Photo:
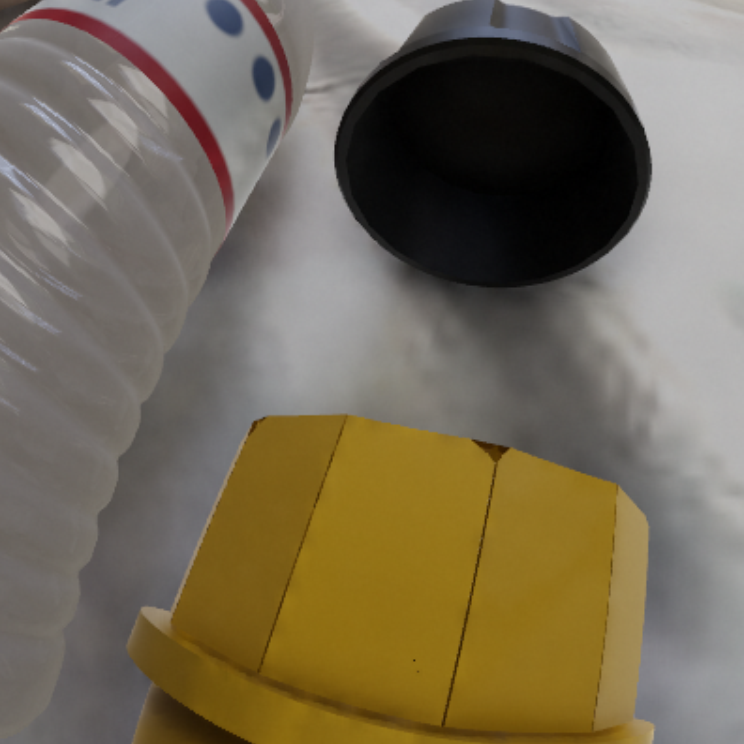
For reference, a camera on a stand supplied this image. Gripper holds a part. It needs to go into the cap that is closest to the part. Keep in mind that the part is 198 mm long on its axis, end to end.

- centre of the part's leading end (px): [436, 510]
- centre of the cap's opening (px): [490, 189]
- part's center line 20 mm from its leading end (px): [395, 677]
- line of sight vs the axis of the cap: 41°
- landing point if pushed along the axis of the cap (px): [476, 210]
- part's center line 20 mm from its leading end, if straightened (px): [413, 680]

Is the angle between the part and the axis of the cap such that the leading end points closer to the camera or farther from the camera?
farther

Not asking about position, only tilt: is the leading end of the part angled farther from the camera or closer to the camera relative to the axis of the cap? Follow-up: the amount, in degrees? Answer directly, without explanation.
farther, 2°

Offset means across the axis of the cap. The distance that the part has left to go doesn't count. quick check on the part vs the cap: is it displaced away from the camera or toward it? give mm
away from the camera, 5.1 mm

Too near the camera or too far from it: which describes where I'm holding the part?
Too far from it.
